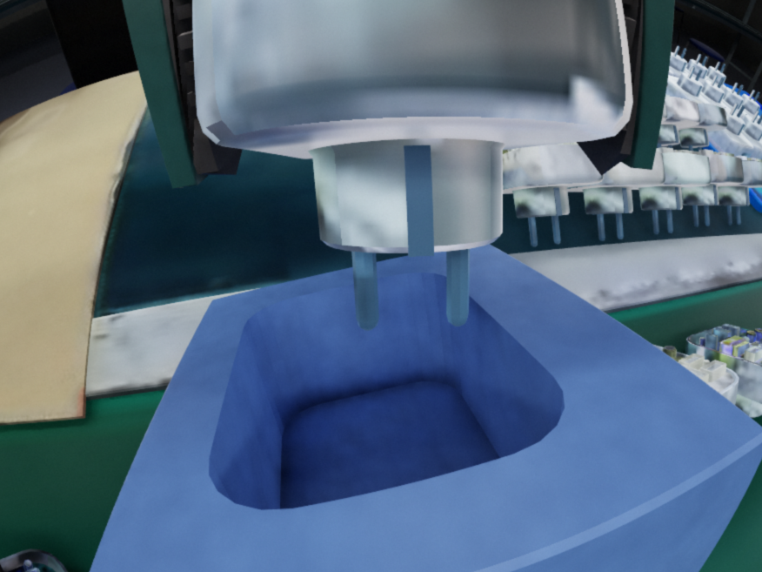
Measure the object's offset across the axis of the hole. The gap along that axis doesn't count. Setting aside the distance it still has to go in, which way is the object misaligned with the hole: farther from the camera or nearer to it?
Farther
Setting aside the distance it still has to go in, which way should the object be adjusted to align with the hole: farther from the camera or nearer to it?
Nearer
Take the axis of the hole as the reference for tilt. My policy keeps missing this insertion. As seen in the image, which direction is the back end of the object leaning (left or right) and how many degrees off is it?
Right, 7 degrees
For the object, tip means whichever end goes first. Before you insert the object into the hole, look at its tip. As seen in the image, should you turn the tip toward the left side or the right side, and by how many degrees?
The right side, 7 degrees
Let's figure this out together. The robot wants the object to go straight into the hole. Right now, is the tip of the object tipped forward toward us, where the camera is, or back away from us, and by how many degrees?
Forward toward us, 4 degrees.
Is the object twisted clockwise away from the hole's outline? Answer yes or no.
Yes
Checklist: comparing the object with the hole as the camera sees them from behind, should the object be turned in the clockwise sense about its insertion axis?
No
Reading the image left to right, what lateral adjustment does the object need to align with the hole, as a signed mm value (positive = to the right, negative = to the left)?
-11 mm
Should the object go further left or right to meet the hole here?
left
